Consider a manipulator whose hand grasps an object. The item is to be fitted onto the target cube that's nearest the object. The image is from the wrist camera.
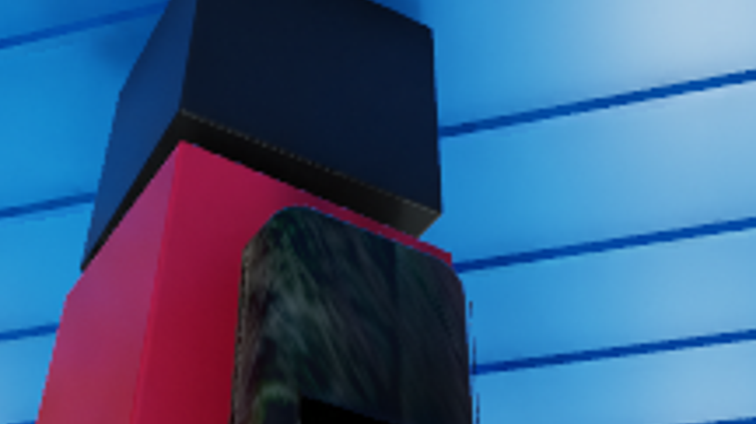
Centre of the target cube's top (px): [253, 245]
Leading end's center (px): [251, 274]
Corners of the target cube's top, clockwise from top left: [178, 107], [446, 213], [310, 350], [76, 273]
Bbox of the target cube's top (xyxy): [76, 107, 446, 350]
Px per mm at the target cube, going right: 7.8
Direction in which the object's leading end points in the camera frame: [0.05, -0.78, 0.63]
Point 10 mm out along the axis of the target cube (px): [247, 309]
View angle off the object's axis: 55°
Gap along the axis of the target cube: 7 mm
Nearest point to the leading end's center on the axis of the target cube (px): [249, 286]
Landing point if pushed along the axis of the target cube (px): [254, 232]
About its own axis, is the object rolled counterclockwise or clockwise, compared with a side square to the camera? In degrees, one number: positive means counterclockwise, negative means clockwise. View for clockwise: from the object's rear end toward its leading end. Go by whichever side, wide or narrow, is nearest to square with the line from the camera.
-24
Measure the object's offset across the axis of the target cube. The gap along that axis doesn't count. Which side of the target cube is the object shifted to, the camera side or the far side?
The camera side, 3 mm.
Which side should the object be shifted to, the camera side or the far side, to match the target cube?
The far side, 3 mm.
